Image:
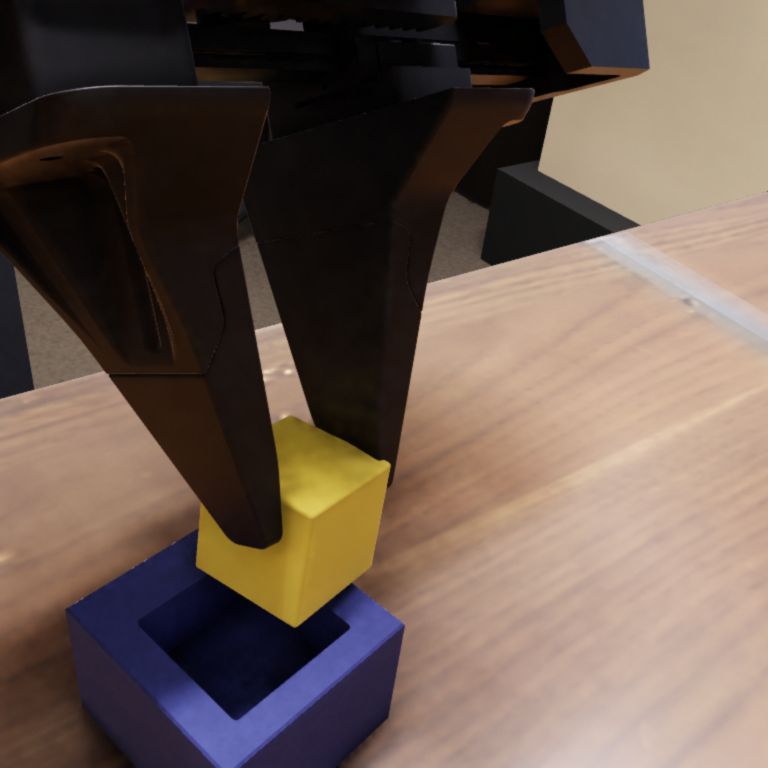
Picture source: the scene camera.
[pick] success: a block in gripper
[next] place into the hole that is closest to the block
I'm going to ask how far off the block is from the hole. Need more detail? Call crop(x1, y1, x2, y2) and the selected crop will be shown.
crop(50, 348, 470, 768)
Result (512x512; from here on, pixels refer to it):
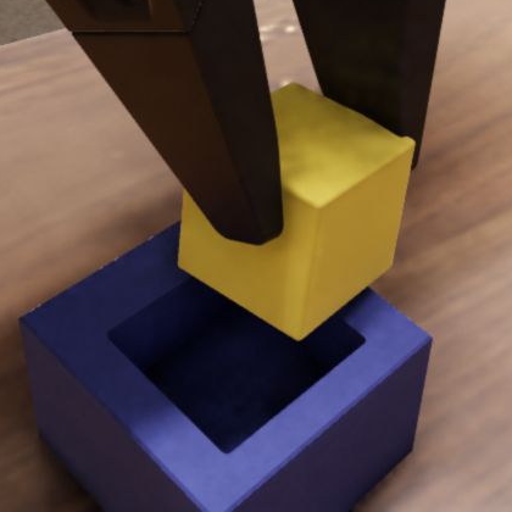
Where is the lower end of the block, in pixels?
[286, 267]
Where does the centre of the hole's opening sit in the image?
[237, 337]
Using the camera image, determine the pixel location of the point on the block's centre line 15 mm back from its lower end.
[297, 189]
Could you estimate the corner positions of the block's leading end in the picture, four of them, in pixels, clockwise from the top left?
[175, 267], [277, 202], [392, 267], [298, 344]
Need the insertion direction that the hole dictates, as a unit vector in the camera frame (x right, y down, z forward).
[-0.10, 0.81, 0.58]
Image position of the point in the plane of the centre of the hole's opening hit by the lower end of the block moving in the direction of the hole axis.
[286, 280]
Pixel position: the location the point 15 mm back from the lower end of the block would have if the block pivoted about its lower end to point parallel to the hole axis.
[290, 199]
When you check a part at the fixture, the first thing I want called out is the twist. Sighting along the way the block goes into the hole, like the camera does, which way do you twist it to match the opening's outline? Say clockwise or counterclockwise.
clockwise
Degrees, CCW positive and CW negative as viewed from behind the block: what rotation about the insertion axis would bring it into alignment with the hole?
-7°
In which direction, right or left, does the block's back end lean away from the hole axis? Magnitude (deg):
4° right
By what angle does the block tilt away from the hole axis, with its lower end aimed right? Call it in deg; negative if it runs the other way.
-4
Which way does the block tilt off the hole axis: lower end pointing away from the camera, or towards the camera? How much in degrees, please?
10° towards
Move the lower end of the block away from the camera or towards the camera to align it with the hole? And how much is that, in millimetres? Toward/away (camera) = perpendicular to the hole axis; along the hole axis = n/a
11 mm towards
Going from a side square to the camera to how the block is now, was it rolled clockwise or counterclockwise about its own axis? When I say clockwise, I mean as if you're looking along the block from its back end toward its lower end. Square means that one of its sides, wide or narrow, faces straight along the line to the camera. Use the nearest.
clockwise
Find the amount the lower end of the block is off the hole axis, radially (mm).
13
